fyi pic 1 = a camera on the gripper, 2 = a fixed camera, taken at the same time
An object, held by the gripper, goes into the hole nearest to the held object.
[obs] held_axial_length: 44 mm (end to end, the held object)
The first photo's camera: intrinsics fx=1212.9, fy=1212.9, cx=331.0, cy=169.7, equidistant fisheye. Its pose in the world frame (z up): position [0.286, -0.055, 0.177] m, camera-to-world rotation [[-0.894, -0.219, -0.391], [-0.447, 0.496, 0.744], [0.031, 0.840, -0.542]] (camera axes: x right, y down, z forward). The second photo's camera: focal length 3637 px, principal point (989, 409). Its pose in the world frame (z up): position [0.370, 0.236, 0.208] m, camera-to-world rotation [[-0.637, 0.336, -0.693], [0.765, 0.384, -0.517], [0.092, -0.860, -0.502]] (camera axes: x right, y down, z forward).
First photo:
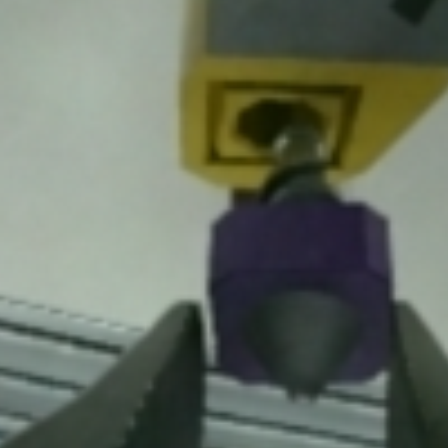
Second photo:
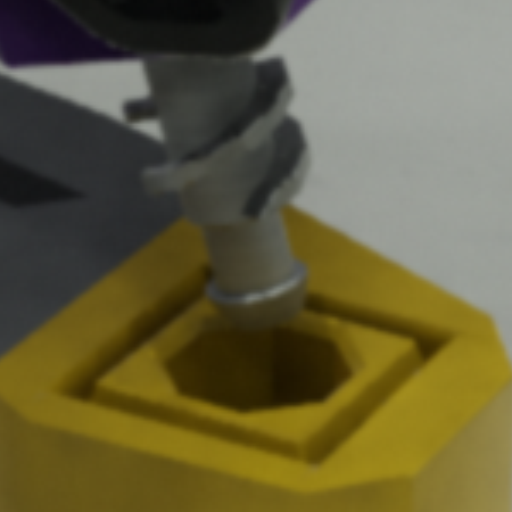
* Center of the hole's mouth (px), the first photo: (279, 128)
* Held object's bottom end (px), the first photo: (299, 136)
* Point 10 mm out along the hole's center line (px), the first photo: (280, 190)
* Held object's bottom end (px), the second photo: (266, 316)
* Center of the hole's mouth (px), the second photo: (258, 359)
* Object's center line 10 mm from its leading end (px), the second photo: (230, 183)
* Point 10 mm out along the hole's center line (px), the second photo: (257, 229)
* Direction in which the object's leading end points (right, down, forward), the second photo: [0.15, 0.88, 0.45]
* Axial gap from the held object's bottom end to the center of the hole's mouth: 2 mm
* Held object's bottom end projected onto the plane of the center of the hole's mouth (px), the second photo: (267, 339)
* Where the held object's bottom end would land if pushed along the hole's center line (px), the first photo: (299, 125)
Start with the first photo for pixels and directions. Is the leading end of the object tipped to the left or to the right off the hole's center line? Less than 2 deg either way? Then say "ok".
ok
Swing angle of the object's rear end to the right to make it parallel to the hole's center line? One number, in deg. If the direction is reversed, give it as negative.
0
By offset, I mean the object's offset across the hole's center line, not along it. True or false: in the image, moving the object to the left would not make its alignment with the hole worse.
True
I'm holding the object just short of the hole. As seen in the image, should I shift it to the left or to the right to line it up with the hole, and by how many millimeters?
To the left, 3 mm
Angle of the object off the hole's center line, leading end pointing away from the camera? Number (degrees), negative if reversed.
+14
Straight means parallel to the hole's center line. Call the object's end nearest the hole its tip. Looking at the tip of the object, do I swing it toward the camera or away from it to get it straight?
Toward
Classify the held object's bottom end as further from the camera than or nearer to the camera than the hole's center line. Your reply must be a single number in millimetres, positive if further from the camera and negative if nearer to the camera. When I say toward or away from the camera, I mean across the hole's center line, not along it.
-1
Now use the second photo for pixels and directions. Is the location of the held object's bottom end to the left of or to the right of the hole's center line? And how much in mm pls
1 mm right
